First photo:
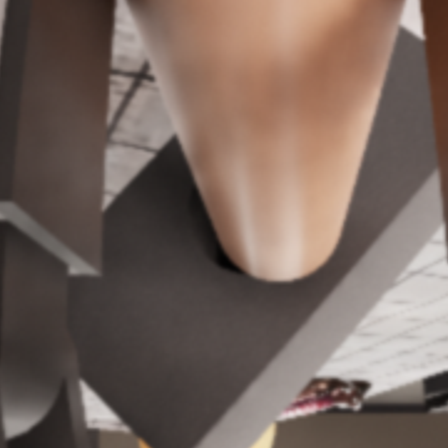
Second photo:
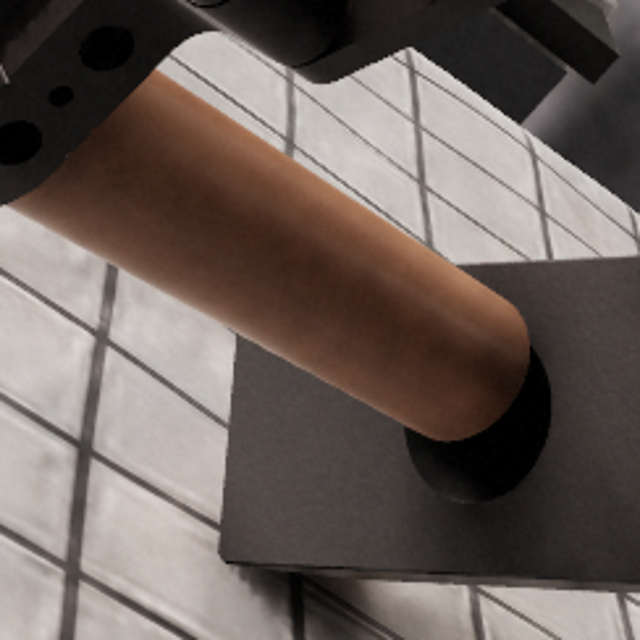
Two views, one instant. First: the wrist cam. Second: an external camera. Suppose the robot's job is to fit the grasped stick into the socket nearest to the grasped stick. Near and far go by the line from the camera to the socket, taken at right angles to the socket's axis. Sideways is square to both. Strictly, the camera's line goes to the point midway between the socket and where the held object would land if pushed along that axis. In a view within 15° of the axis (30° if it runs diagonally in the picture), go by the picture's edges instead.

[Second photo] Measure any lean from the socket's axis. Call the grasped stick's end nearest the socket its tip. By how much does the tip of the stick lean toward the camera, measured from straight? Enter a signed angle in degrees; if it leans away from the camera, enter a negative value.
4°

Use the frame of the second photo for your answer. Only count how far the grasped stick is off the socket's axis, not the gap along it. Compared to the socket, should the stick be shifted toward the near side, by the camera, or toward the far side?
Toward the near side, 2.0 mm.

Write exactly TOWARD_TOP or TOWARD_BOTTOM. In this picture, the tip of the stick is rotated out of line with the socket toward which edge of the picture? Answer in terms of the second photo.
TOWARD_BOTTOM

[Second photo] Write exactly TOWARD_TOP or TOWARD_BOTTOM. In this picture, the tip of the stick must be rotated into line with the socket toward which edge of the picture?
TOWARD_TOP

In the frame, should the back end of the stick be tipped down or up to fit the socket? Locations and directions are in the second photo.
down

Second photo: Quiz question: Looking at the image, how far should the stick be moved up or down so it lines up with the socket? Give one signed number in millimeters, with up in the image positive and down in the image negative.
-6.8 mm

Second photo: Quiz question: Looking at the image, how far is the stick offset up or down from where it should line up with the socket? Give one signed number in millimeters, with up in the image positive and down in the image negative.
+6.8 mm

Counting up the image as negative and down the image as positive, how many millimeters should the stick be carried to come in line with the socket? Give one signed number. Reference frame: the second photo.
+6.8 mm
